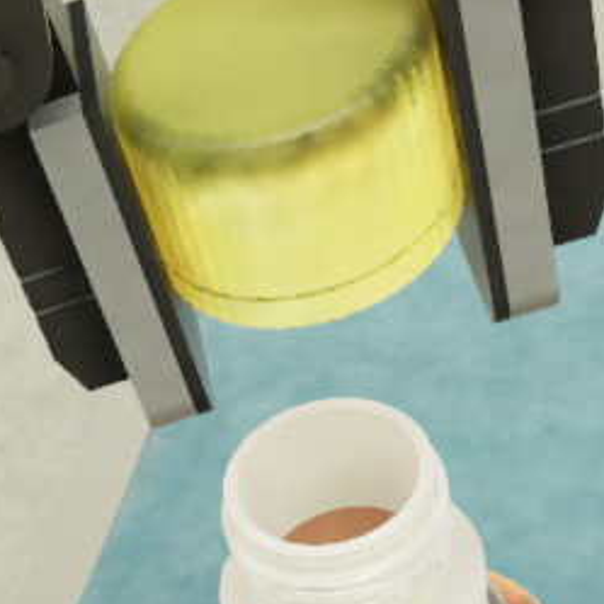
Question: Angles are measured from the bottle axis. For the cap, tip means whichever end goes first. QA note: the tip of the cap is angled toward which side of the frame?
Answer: Right
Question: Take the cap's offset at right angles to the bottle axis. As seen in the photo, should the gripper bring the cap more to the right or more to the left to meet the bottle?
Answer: It should bring it more to the left.
